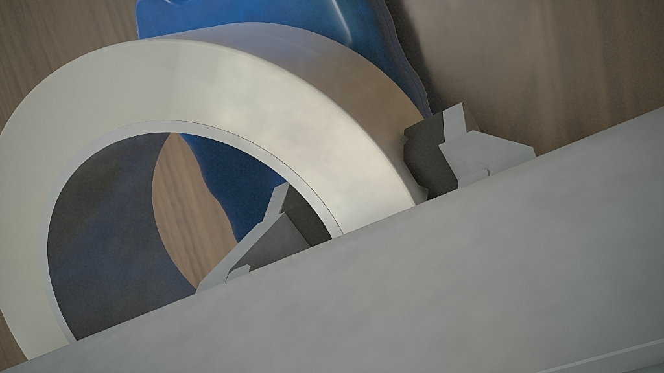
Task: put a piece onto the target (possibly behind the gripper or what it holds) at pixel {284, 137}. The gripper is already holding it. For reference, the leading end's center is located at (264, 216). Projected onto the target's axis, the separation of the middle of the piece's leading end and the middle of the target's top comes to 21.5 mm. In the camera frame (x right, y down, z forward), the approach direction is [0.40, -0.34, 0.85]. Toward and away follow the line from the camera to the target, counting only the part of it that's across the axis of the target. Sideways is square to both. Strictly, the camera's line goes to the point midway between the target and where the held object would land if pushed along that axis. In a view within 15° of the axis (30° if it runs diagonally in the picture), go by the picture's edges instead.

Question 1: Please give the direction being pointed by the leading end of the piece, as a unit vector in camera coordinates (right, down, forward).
[0.25, -0.32, 0.91]
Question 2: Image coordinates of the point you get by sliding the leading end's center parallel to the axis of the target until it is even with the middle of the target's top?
(296, 191)
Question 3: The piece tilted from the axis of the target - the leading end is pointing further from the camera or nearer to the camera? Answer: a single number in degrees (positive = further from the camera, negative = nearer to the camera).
9
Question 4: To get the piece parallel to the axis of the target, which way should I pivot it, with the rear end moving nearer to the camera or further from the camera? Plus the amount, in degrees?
9° further
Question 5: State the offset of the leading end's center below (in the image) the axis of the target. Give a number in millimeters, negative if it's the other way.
17.2
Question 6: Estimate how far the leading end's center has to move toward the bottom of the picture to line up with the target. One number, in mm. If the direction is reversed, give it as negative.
-17.2
